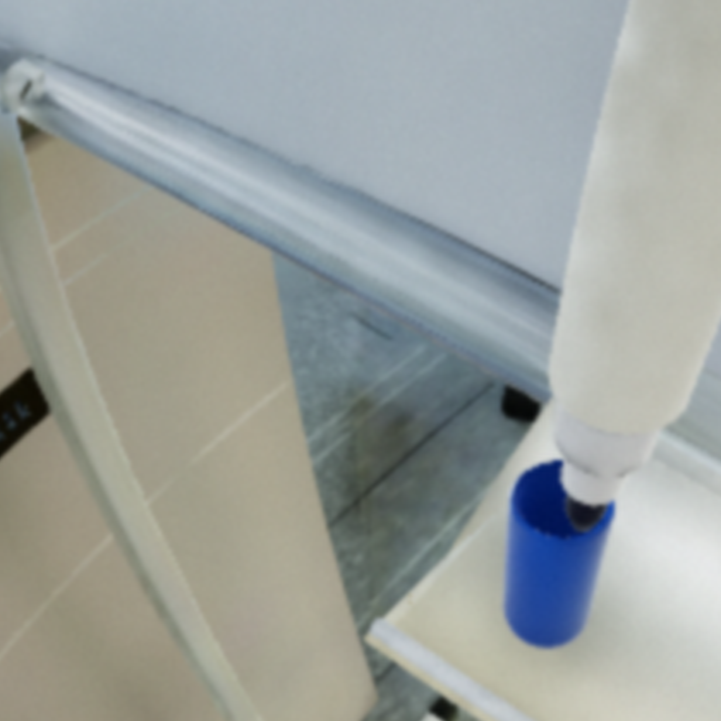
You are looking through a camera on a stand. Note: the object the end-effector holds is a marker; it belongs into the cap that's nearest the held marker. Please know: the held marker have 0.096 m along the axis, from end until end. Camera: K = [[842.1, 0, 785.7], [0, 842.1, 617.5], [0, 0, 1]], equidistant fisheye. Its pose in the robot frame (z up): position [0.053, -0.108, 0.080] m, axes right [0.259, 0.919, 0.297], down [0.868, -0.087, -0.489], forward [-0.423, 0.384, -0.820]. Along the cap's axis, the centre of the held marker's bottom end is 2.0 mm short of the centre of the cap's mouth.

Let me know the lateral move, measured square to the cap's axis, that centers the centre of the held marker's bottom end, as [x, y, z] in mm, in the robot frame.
[-4.7, -1.0, 0.0]

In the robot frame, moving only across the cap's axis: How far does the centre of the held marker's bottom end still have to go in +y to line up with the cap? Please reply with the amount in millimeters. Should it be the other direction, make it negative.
-1

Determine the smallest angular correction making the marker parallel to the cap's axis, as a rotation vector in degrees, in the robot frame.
[2, -3, 0]

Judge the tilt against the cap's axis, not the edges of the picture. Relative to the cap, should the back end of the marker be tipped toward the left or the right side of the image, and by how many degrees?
Toward the left side, 2 degrees

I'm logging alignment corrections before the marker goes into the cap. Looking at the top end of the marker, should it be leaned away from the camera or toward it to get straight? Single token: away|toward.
away

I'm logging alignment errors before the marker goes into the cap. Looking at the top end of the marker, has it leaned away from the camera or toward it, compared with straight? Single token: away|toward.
toward

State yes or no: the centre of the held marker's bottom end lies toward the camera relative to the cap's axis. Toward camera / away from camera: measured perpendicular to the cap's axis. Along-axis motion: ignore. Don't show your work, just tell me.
yes

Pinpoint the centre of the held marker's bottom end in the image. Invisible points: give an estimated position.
[580, 525]

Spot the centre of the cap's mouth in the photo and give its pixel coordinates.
[562, 499]

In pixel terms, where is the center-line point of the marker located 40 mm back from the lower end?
[686, 161]

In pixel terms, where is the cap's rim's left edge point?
[518, 493]

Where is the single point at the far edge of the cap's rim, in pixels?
[568, 464]

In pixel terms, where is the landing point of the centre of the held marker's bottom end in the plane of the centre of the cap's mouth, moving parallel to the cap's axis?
[578, 537]

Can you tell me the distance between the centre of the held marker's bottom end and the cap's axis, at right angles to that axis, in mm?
5 mm
